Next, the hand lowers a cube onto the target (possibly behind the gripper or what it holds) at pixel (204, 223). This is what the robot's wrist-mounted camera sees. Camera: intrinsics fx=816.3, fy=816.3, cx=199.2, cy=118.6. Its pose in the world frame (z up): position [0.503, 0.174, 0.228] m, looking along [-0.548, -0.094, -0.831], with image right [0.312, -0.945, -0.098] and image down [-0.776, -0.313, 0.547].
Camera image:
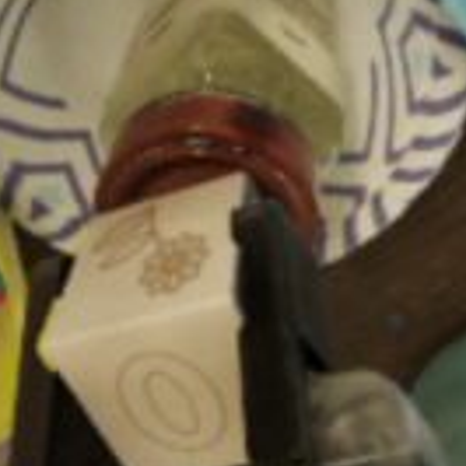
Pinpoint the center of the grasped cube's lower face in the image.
(199, 263)

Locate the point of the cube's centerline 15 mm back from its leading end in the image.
(189, 325)

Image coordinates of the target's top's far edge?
(192, 303)

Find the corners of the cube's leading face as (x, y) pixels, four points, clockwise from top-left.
(83, 218), (247, 167), (312, 306), (158, 345)

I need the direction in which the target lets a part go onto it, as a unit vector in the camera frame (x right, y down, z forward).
[0.10, -0.55, 0.83]

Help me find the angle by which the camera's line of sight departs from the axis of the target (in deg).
41

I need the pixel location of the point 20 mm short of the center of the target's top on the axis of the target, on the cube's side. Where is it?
(193, 299)

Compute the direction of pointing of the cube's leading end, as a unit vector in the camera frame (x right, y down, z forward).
[0.11, -0.49, 0.87]

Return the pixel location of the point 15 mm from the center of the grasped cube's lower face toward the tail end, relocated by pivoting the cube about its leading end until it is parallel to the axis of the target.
(189, 330)

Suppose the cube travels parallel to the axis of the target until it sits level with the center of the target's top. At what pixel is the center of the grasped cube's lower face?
(208, 197)

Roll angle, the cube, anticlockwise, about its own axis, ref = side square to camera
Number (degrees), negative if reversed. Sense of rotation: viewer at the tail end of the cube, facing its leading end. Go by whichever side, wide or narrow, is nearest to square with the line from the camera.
31

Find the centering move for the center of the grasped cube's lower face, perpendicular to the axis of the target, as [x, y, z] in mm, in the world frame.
[-6.4, -1.2, 0.0]

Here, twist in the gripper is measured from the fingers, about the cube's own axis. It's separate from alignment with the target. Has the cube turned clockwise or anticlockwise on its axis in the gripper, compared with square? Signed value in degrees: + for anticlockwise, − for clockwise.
0

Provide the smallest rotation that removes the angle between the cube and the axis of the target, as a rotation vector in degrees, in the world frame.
[2, -4, 0]

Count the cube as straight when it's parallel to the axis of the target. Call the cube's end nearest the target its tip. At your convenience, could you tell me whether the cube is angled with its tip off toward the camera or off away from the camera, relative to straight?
Away

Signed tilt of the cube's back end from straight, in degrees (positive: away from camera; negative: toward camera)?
-4°

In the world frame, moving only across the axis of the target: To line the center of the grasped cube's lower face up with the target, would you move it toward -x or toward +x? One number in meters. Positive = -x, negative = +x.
0.006

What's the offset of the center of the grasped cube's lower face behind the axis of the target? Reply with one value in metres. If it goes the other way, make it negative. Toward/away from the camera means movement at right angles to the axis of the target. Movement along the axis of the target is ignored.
-0.006

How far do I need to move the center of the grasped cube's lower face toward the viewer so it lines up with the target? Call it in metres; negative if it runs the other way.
-0.006
